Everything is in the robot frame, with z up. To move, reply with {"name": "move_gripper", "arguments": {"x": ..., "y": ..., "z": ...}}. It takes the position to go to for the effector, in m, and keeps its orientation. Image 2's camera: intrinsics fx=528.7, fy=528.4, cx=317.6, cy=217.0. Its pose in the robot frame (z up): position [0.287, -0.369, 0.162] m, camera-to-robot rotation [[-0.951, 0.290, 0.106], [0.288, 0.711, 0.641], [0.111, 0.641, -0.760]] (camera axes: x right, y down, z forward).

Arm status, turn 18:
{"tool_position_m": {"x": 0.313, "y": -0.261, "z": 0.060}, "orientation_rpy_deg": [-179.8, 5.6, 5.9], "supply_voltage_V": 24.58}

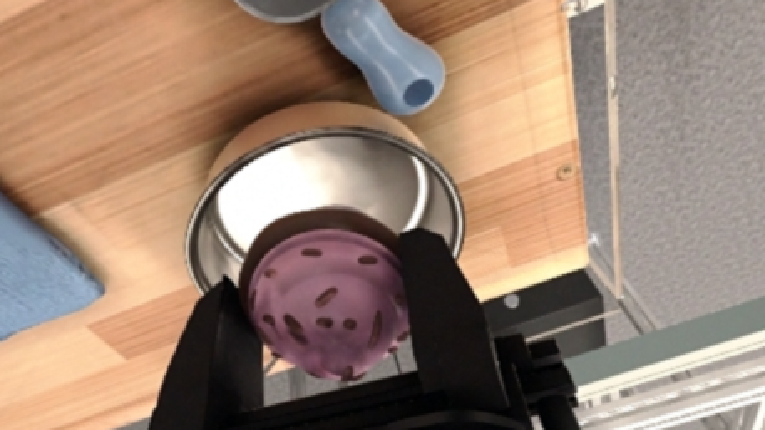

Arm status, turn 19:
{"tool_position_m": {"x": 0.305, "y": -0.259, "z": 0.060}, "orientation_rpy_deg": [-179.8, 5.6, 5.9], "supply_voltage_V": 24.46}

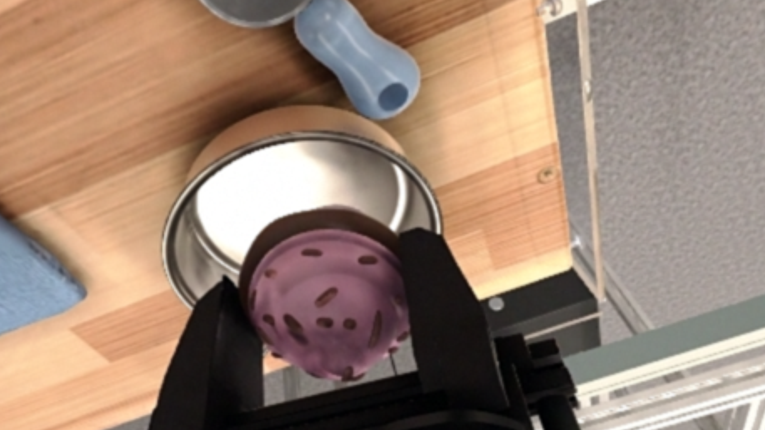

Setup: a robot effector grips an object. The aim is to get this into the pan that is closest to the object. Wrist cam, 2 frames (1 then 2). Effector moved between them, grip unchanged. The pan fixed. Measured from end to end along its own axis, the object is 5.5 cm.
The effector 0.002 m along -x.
{"name": "move_gripper", "arguments": {"x": 0.303, "y": -0.259, "z": 0.060}}
